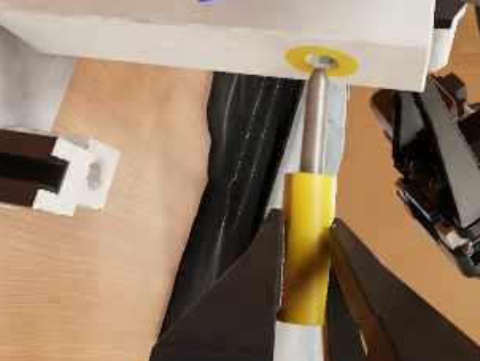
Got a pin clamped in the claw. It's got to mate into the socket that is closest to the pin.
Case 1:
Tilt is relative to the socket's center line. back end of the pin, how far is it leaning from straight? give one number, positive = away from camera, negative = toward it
+3°
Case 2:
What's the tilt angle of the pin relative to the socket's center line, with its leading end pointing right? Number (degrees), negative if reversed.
-4
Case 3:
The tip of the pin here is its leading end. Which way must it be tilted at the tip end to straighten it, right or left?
right
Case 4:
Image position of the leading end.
(319, 69)
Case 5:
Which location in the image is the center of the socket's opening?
(321, 61)
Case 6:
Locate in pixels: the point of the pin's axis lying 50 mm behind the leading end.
(307, 220)
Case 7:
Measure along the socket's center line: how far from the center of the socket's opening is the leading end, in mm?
2.9 mm
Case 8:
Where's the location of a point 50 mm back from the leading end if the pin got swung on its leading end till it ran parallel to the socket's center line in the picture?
(295, 218)
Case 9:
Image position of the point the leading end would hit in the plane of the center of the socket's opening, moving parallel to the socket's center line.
(321, 61)
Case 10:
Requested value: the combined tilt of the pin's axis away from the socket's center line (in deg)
5 degrees
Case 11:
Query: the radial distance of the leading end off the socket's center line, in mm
0.2 mm
